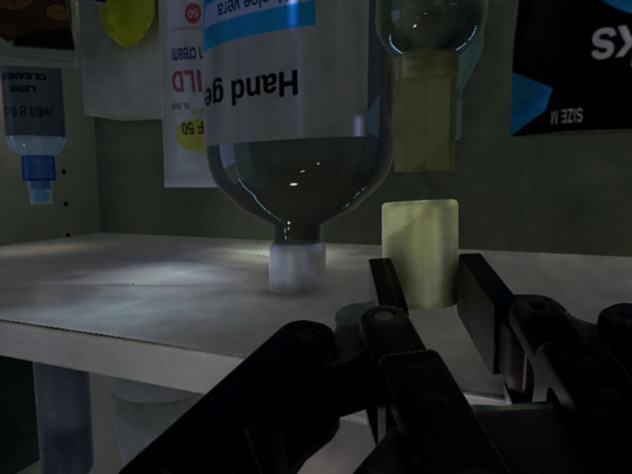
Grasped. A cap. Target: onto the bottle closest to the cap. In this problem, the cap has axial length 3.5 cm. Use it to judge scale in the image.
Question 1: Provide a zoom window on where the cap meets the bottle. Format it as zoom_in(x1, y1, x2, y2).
zoom_in(320, 160, 520, 360)
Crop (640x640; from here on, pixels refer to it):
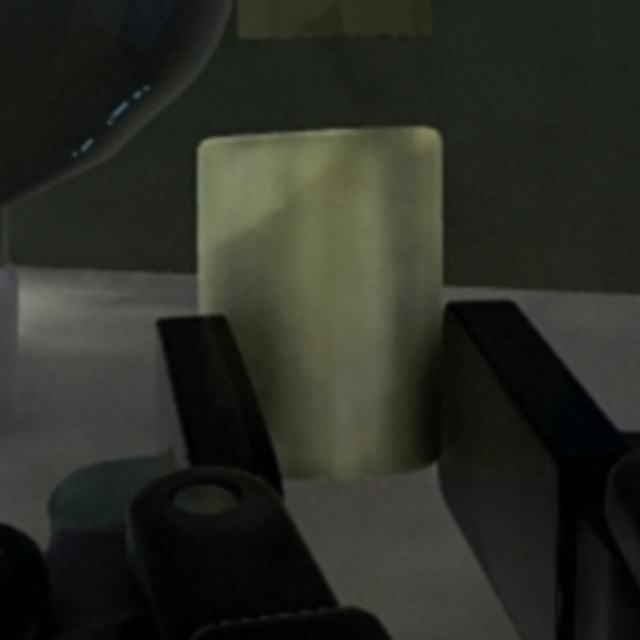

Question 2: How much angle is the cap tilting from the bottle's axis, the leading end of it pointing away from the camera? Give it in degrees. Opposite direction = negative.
4

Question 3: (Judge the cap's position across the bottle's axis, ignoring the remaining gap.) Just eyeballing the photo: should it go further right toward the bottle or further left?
It should go further right.

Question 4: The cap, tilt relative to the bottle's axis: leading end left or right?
Left

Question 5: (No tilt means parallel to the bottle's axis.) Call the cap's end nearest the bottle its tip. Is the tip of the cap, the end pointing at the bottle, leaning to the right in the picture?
No

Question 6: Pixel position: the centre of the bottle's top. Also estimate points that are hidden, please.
(333, 36)

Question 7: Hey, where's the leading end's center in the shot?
(317, 132)

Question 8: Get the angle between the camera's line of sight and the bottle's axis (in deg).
89°

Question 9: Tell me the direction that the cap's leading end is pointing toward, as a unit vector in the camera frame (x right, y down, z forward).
[-0.05, -1.00, -0.04]

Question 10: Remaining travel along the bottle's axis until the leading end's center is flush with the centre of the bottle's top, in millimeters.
10.0 mm

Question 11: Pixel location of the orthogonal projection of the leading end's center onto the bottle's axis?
(332, 127)

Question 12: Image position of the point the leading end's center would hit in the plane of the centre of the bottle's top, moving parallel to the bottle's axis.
(318, 35)
